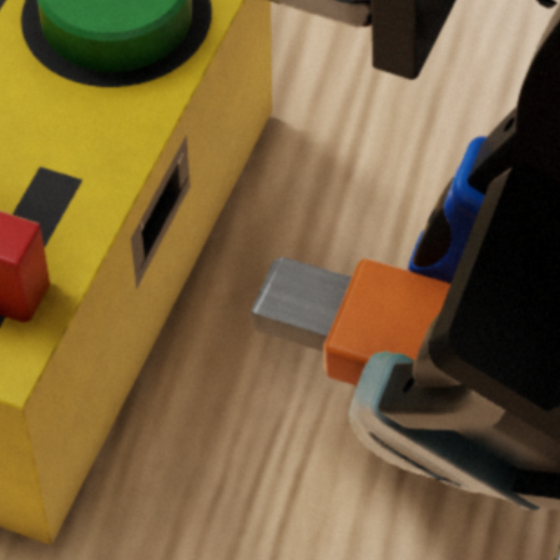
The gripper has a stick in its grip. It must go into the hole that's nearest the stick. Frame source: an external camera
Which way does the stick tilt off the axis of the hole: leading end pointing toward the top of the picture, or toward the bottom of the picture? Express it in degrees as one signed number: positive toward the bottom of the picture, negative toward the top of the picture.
1
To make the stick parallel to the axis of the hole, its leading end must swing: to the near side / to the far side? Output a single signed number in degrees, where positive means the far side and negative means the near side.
0
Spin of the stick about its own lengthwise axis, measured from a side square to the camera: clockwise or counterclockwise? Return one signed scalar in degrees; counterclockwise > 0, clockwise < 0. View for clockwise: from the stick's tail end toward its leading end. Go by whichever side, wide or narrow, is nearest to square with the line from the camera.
-30
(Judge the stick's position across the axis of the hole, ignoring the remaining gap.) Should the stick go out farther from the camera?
Yes
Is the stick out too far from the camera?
No
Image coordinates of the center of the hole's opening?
(161, 211)
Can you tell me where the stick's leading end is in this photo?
(262, 291)
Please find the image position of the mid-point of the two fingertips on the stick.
(414, 370)
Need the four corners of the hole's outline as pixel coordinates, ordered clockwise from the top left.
(176, 166), (178, 193), (145, 256), (143, 230)
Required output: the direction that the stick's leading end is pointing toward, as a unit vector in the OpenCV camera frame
[-0.92, -0.27, 0.29]
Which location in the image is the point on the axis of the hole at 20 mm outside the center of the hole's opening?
(269, 245)
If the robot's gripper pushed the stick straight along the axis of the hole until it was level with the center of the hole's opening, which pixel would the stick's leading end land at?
(143, 253)
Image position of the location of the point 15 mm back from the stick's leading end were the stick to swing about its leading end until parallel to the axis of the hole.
(346, 318)
